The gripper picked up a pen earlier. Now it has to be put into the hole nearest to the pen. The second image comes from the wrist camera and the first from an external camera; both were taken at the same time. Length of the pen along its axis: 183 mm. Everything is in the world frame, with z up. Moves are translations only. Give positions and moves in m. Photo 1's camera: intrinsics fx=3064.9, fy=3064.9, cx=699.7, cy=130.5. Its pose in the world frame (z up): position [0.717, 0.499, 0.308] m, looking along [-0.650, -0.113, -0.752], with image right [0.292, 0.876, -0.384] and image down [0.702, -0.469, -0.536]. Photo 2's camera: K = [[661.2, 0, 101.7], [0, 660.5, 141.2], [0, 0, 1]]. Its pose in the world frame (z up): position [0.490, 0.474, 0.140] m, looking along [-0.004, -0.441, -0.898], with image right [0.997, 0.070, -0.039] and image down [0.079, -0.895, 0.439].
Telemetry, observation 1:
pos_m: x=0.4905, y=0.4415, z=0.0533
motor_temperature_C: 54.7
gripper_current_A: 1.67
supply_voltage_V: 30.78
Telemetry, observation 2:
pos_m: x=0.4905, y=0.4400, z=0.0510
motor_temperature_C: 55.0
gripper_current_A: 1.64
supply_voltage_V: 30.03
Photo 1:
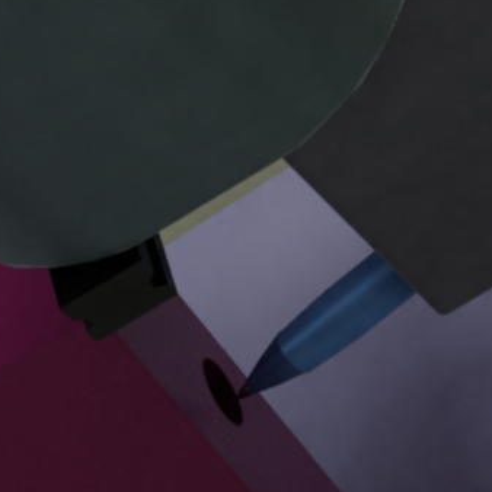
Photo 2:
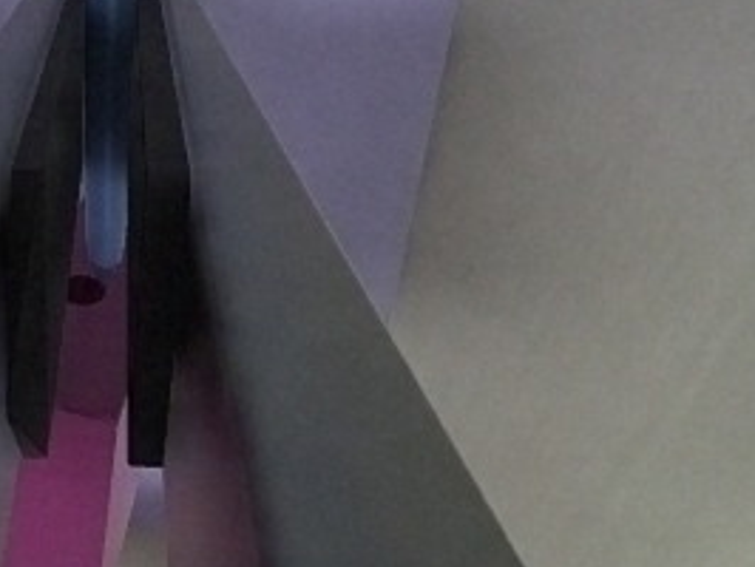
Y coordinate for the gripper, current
0.4400 m

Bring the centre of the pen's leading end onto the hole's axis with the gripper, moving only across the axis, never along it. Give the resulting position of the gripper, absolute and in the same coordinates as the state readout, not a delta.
x=0.4864, y=0.4400, z=0.0485
